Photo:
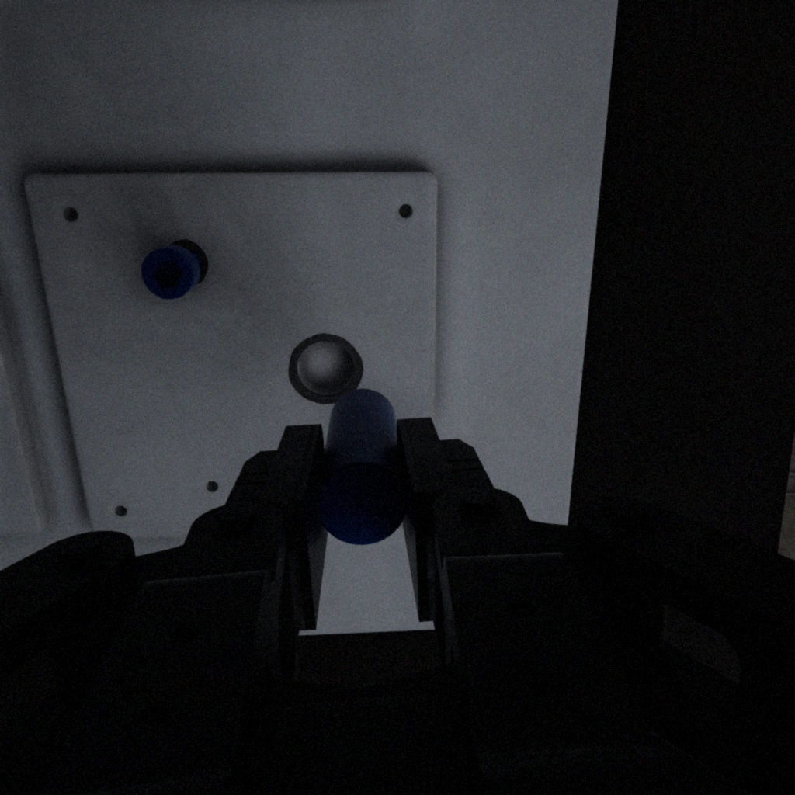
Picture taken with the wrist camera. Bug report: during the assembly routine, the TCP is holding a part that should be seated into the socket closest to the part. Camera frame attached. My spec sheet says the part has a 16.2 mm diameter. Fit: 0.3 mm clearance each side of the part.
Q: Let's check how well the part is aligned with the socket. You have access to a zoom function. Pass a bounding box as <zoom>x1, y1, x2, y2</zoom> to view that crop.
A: <zoom>210, 320, 480, 590</zoom>
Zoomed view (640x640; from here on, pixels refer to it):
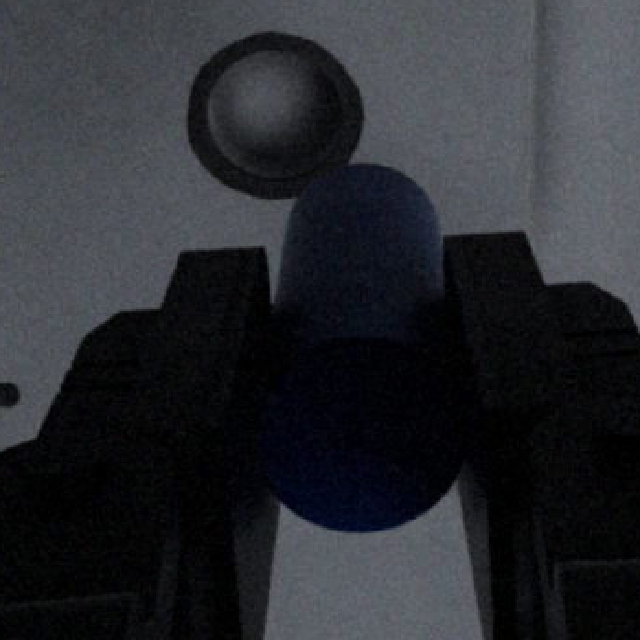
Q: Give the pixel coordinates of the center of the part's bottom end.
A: (363, 235)
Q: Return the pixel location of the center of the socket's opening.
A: (275, 117)
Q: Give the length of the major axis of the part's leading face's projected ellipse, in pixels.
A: 154
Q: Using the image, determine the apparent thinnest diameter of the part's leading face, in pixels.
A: 145
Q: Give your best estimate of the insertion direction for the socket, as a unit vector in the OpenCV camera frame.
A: [-0.06, -0.34, 0.94]
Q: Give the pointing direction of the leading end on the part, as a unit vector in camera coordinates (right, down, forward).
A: [-0.05, -0.28, 0.96]
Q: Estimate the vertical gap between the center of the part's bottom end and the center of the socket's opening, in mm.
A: 33.5
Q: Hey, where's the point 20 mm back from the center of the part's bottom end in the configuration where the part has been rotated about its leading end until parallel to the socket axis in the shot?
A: (364, 314)
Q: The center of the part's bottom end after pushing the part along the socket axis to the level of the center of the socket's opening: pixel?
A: (361, 137)
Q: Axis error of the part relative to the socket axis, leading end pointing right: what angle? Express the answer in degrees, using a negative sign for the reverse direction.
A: 0.9
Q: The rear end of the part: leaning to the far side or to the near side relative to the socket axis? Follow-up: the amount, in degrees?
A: 3.5° to the near side
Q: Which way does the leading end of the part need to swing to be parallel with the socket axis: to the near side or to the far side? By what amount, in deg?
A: 3.5° to the near side
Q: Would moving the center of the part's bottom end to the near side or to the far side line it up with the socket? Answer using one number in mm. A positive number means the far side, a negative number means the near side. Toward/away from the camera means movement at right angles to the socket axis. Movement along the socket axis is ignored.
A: -1.8
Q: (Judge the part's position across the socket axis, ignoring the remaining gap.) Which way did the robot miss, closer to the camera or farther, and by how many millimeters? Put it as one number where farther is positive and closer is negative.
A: +1.8 mm
